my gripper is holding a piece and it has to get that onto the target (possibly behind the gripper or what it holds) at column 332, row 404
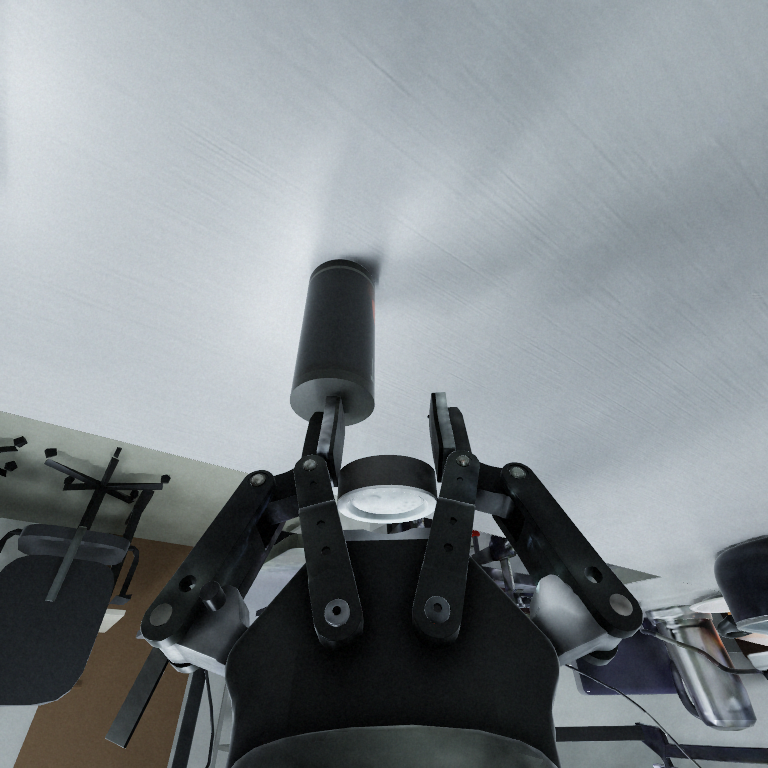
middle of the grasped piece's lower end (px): (387, 476)
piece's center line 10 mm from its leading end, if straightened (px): (387, 499)
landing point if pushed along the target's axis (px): (385, 404)
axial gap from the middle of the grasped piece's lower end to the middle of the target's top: 37.5 mm
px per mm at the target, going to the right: 2.1
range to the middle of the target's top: 19.2 cm
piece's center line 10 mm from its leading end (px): (387, 500)
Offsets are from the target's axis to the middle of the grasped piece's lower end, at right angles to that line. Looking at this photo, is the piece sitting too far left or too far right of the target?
It's sitting too far right.
